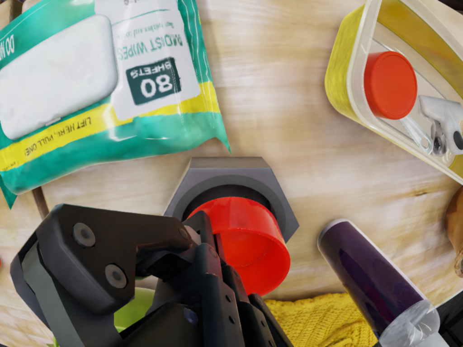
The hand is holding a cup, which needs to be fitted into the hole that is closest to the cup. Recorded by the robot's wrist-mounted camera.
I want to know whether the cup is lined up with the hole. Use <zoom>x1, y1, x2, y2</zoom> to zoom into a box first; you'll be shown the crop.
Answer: <zoom>140, 130, 320, 310</zoom>
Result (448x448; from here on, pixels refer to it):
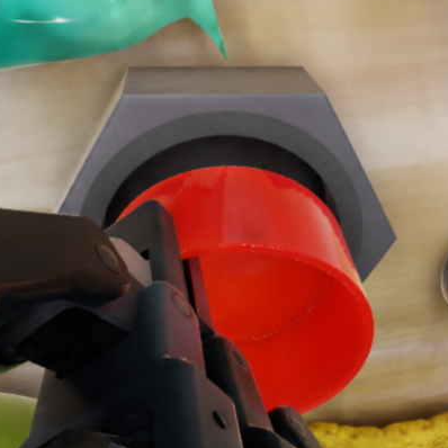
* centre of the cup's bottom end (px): (224, 263)
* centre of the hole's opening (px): (222, 248)
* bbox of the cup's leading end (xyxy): [106, 163, 341, 341]
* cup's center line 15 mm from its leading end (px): (227, 299)
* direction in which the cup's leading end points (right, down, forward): [-0.05, -0.45, 0.89]
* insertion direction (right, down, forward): [-0.09, -0.31, 0.95]
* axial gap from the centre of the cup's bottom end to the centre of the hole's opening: 14.3 mm
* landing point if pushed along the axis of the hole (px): (220, 239)
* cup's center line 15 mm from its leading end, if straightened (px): (229, 293)
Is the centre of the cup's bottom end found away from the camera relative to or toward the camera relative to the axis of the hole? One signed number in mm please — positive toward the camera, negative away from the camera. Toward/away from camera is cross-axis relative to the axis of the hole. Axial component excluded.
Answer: 3.5
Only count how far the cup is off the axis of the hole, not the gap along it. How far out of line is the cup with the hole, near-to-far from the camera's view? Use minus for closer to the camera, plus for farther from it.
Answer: -3.5 mm
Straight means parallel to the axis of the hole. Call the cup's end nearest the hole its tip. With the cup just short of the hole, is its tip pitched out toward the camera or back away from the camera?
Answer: Out toward the camera
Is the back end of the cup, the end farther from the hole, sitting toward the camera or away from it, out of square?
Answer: Away from it
